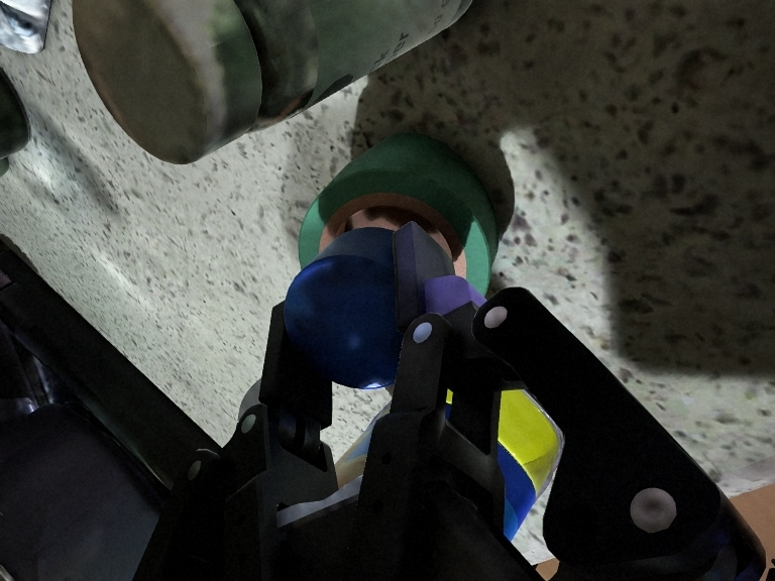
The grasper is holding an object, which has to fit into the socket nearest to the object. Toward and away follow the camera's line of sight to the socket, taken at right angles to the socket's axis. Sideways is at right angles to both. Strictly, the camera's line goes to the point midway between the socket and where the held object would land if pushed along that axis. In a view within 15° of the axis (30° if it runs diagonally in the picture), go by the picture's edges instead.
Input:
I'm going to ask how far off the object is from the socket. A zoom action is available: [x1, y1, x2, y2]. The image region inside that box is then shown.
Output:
[280, 140, 530, 390]
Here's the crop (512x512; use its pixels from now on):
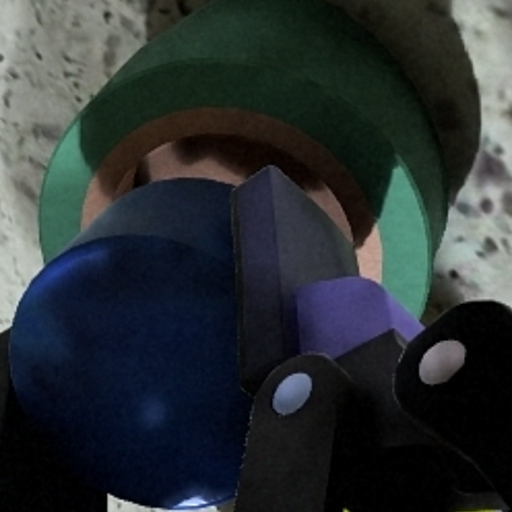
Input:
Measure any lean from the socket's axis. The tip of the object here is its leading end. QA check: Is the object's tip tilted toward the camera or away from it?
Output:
The tip is tilted 4° away from the camera.
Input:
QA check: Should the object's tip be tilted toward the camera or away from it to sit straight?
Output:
The tip should be tilted 4° toward the camera.
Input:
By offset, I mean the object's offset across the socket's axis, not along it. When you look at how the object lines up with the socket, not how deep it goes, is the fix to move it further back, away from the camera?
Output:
Yes
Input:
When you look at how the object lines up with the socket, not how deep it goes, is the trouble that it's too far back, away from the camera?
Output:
No
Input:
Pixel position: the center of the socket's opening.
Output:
x=228, y=254
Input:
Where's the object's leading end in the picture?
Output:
x=203, y=304
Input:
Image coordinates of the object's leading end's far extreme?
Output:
x=154, y=405
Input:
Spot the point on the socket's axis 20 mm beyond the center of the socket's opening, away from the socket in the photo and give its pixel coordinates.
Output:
x=200, y=312
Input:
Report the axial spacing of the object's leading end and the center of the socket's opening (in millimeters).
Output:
18.3 mm
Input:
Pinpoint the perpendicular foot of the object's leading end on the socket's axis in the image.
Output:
x=202, y=307
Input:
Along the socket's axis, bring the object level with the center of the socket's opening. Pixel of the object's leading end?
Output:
x=229, y=251
